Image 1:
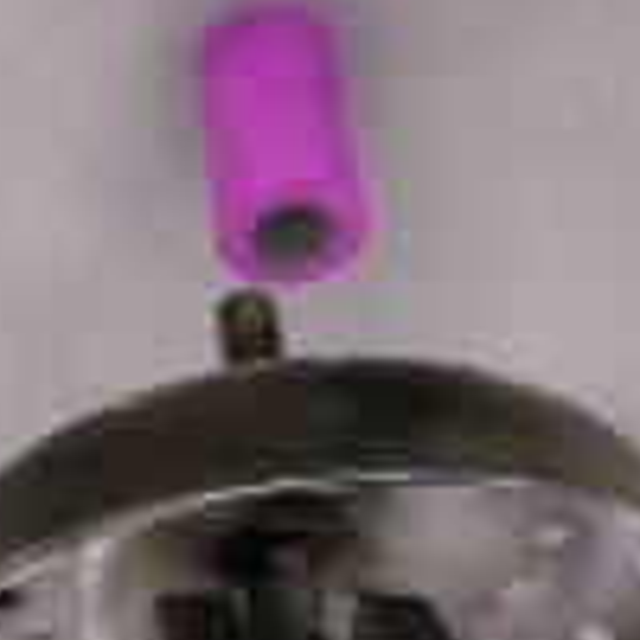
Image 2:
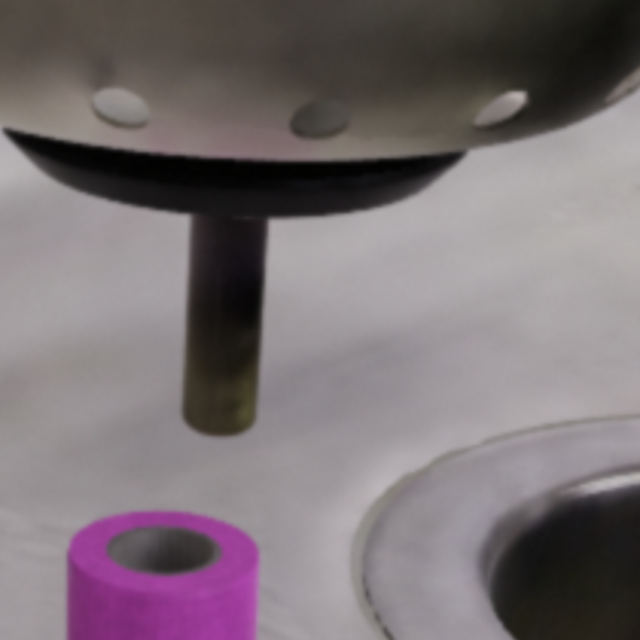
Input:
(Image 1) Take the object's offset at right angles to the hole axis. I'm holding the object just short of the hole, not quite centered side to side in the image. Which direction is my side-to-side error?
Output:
Leftward.
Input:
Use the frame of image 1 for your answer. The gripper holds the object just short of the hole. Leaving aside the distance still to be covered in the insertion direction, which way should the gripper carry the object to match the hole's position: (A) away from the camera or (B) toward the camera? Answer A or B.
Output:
A
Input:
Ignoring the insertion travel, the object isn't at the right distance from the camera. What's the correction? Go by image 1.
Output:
Move it farther from the camera.
